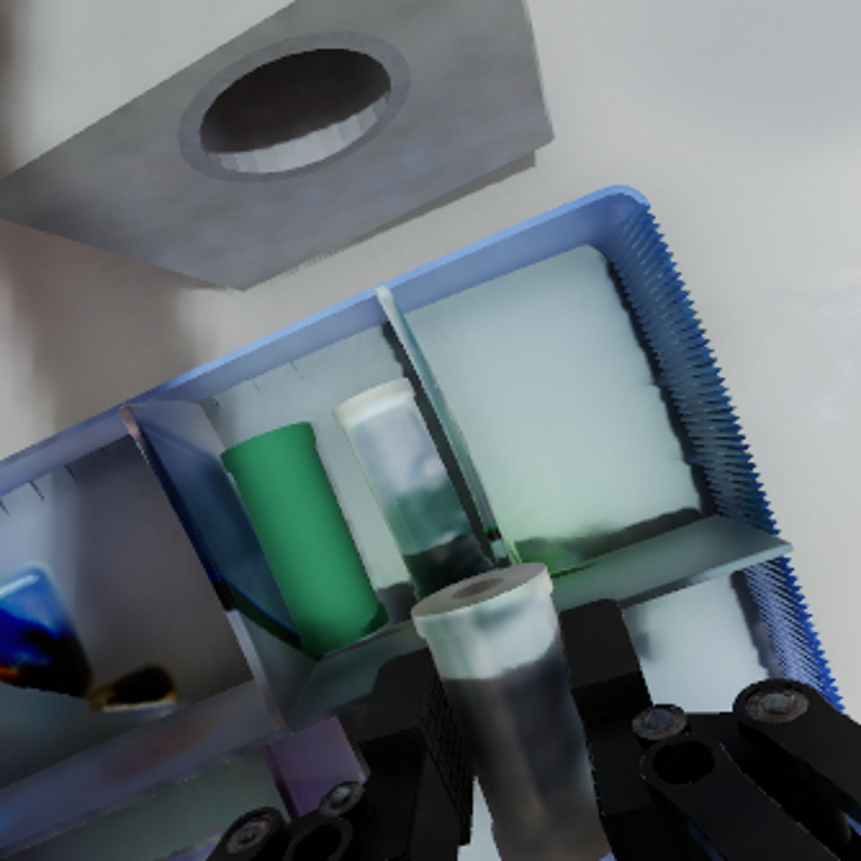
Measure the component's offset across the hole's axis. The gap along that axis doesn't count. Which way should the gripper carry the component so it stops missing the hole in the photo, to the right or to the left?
It should carry it to the left.
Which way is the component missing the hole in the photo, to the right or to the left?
It's missing it to the right.
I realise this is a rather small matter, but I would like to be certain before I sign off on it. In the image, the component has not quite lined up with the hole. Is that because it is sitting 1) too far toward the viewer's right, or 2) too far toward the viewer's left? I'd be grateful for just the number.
1
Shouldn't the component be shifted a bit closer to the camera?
Yes
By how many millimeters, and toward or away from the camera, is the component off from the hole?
6 mm away from the camera.
